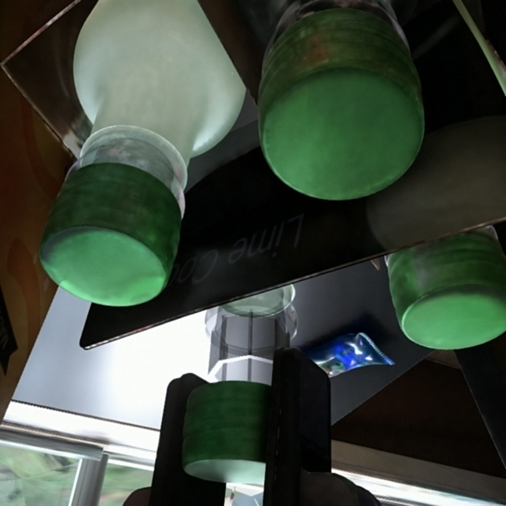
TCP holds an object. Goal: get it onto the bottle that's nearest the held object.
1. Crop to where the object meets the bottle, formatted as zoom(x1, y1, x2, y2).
zoom(150, 286, 370, 506)
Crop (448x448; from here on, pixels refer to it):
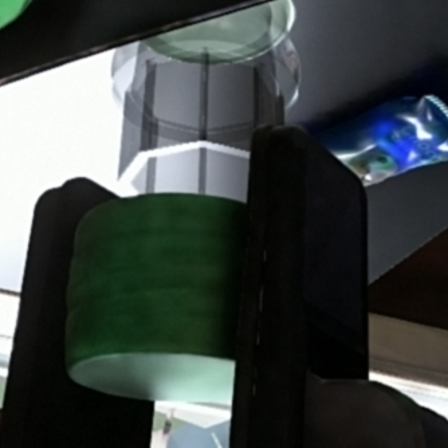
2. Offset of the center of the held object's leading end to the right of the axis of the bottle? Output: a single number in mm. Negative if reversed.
-2.1
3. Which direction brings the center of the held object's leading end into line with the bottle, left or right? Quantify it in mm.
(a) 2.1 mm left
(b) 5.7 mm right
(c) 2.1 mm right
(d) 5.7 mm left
c
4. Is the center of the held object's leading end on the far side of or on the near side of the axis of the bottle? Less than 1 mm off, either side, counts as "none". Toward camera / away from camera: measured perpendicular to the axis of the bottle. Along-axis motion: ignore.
none
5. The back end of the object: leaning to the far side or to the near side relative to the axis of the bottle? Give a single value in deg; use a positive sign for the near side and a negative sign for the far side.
-6.5
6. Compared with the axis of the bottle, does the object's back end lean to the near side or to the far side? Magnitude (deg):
Far side, 6.5 deg
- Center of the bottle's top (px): (201, 185)
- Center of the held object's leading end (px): (182, 228)
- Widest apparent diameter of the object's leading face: 211 px
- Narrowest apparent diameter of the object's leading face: 74 px
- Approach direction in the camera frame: [0.03, -0.74, 0.68]
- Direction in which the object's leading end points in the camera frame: [0.03, -0.81, 0.59]
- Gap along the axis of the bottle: 5.6 mm
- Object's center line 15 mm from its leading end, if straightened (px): (176, 352)
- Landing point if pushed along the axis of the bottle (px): (184, 186)
